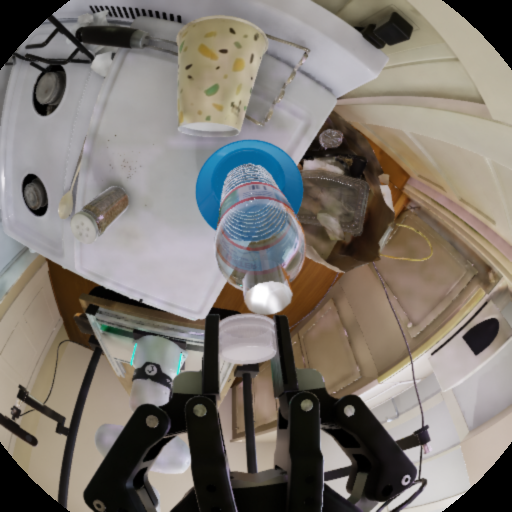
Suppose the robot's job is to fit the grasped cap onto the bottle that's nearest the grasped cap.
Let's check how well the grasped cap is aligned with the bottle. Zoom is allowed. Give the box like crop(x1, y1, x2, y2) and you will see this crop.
crop(180, 260, 320, 400)
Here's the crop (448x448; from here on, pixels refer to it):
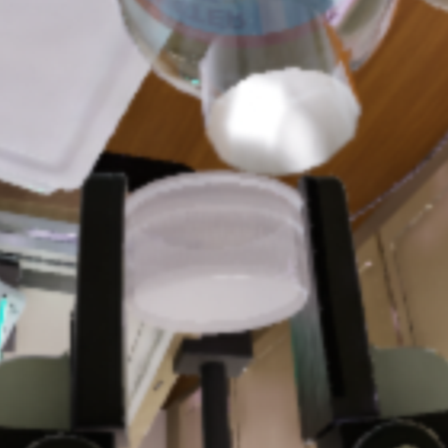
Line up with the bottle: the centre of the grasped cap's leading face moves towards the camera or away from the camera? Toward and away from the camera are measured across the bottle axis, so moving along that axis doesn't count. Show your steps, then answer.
Leading end at x=211, y=217, bottle at x=284, y=127
Gap along the axis ≈ 11.3 mm
Pushed straight on, it lands at x=209, y=162
Its miss has a component of 27.7 px away from the camera
Scale that way ≈ 4.15 px/mm
Offset = 27.7 / 4.15 = 6.7 mm
=> towards
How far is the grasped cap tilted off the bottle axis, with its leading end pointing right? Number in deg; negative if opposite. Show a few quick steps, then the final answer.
Leading end at x=211, y=217
10 mm back along its center line: x=215, y=277
If it were straight, that would be at x=214, y=272
The difference has a component of 0.0 px right
At about 6.94 px/mm, that's 0.0 / 6.94 = 0.0 mm
Its back end leans asin(0.0 / 10) = 0° that way
=> 0
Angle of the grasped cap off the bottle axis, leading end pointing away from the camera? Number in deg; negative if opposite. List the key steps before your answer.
Leading end at x=211, y=217
10 mm back along its center line: x=215, y=277
If it were straight, that would be at x=214, y=272
The difference has a component of 5.8 px away from the camera
At about 3.56 px/mm, that's 5.8 / 3.56 = 1.6 mm
Its back end leans asin(1.6 / 10) = 9° that way, so its leading end points towards the camera
=> -9
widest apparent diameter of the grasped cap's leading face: 187 px
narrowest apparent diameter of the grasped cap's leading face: 83 px
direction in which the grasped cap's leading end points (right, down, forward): [-0.08, -0.70, 0.71]
